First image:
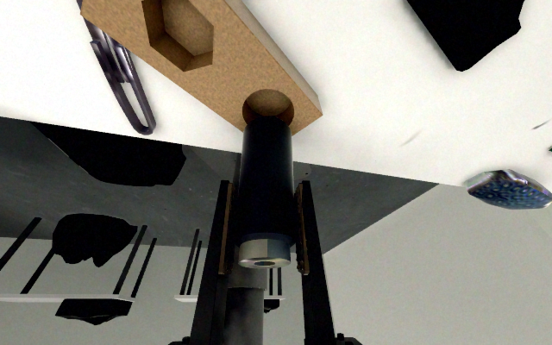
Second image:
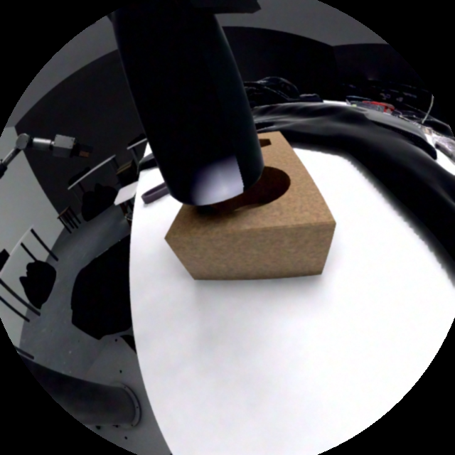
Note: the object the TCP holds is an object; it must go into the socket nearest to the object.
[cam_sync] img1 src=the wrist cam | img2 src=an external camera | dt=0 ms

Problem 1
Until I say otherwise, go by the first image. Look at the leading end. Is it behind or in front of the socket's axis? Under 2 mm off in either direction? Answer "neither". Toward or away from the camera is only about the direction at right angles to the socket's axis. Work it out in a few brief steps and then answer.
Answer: The first image: leading end at [267, 134], socket at [268, 113]
The second image: leading end at [216, 178], socket at [245, 183]
Let g be the gap along the axis, d the offset away from the first image's camera, and s the offset to the right in the first image
s ≈ -0.2 mm
In the first image it looks 16.6 mm out along the axis: 0.57 g + 0.82 d = 16.6
In the second image it looks 4.7 mm out along the axis: 0.89 g - 0.26 d - 0.37 s = 4.7
Solving: g = 9.2 mm, d = 13.8 mm
Answer: Behind
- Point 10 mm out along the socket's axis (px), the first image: [268, 121]
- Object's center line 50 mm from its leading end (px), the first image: [267, 183]
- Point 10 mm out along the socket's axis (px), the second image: [241, 164]
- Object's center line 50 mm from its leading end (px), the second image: [178, 63]
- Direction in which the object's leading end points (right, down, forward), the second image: [0.25, 0.72, 0.65]
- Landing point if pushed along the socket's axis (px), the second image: [222, 196]
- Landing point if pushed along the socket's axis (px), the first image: [267, 127]
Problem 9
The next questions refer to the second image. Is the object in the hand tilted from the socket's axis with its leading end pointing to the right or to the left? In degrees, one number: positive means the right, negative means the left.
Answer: 0
